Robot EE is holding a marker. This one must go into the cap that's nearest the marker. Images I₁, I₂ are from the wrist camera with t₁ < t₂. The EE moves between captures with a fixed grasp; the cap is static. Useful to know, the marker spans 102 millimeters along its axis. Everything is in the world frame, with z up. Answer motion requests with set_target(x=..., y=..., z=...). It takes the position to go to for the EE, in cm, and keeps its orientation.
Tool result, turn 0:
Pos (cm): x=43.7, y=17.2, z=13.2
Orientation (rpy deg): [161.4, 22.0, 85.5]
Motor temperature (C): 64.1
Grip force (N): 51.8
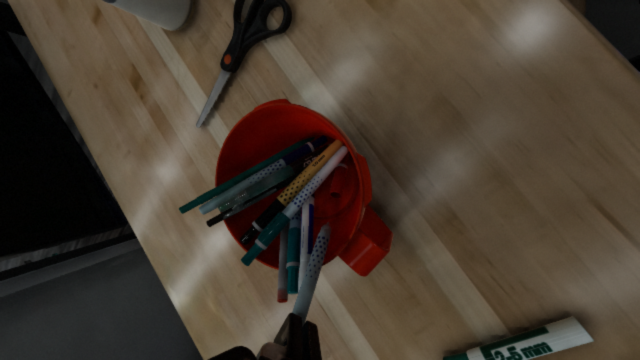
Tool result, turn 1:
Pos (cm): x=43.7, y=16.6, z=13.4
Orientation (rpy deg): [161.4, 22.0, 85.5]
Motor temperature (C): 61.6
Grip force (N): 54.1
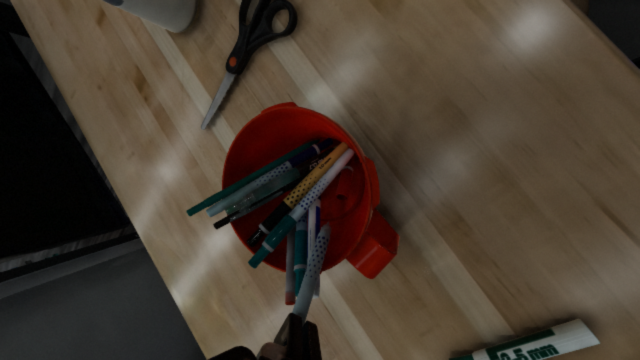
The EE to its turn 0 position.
set_target(x=43.7, y=17.2, z=13.2)
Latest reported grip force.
54.1 N
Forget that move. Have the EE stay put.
set_target(x=43.7, y=16.6, z=13.4)
